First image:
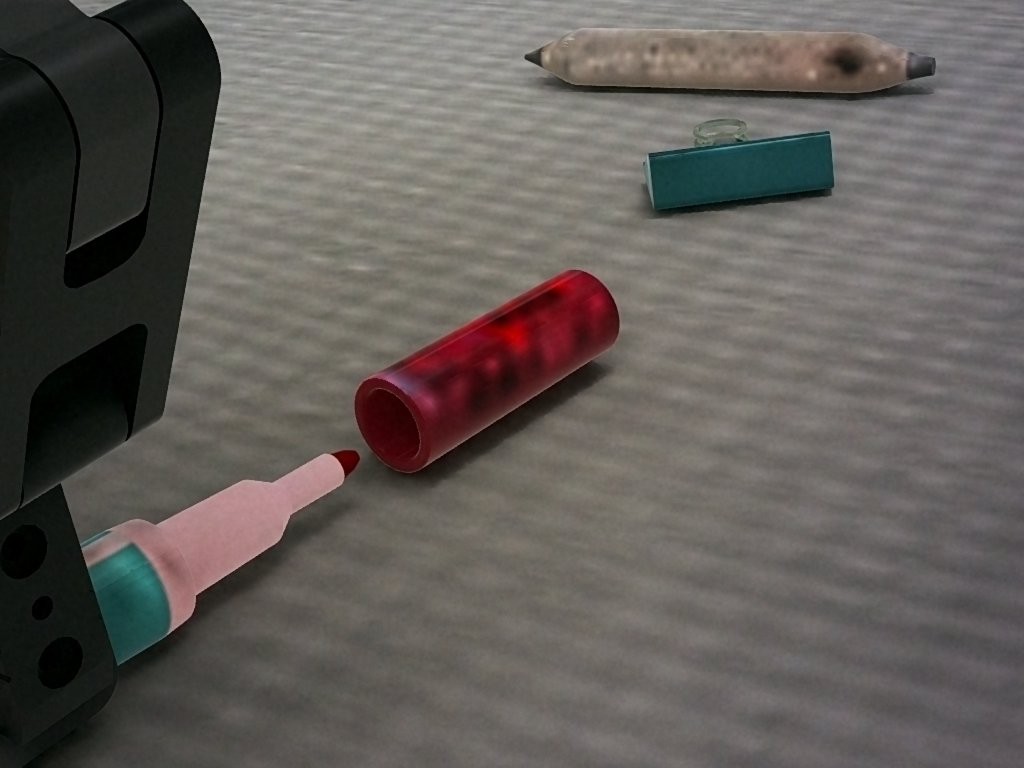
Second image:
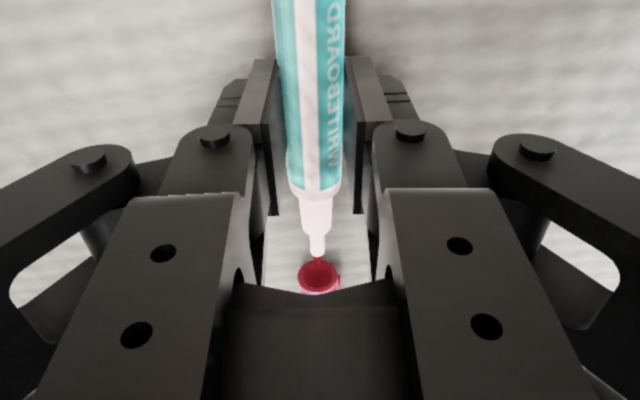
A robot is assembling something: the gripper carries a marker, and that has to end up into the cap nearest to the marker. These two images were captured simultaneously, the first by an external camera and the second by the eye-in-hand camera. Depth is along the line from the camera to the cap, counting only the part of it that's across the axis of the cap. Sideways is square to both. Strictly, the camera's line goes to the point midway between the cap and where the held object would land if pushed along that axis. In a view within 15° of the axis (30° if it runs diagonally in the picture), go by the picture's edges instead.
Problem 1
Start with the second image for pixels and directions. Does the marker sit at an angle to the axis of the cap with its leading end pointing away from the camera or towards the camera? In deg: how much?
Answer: 0.3° away
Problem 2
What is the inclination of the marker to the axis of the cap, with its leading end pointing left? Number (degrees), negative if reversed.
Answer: 0.5
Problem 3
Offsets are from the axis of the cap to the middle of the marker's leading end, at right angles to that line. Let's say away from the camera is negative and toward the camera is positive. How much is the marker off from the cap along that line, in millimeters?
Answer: -2 mm
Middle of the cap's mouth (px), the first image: [389, 426]
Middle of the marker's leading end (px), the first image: [355, 455]
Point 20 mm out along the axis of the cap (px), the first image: [291, 484]
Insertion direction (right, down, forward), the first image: [0.66, -0.40, 0.64]
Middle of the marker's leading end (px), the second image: [317, 259]
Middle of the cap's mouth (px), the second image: [317, 274]
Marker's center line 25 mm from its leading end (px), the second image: [316, 212]
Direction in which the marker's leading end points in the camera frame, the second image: [0.02, 0.73, 0.69]
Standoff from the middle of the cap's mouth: 7 mm
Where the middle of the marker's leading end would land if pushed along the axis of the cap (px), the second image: [318, 271]
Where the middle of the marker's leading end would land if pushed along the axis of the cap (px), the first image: [389, 435]
